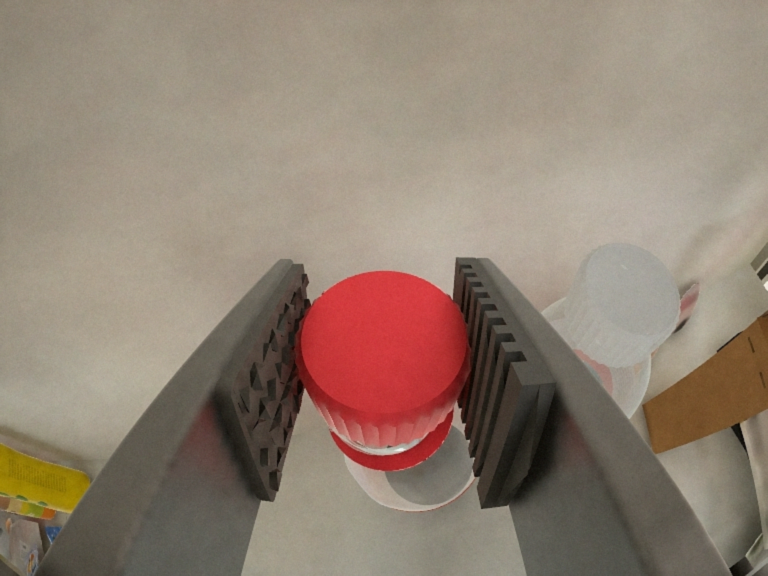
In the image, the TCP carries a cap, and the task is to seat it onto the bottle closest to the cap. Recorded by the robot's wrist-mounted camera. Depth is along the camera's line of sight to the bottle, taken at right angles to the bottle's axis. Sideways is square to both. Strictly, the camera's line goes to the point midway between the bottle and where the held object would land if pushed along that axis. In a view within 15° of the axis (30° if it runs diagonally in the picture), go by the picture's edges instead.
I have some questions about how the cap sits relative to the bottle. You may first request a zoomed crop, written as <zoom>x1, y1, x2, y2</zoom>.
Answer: <zoom>250, 260, 470, 480</zoom>
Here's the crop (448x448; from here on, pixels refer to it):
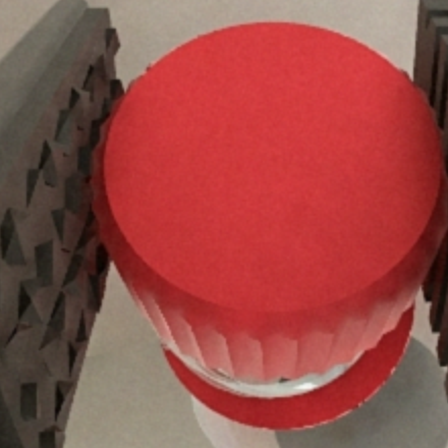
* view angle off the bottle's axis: 21°
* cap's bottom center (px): (273, 234)

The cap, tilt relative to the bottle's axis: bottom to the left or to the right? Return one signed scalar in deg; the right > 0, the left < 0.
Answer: -11

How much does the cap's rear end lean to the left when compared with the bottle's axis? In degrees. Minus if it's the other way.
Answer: -11
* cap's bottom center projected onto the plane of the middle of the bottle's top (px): (279, 246)
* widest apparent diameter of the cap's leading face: 304 px
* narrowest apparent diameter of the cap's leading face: 274 px
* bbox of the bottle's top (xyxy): [143, 157, 379, 383]

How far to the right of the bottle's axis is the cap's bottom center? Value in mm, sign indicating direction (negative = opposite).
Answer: 2.9

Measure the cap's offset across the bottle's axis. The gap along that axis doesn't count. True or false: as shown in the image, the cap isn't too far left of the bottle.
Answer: True
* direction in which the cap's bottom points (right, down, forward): [0.01, 0.63, 0.78]
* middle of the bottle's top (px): (258, 264)
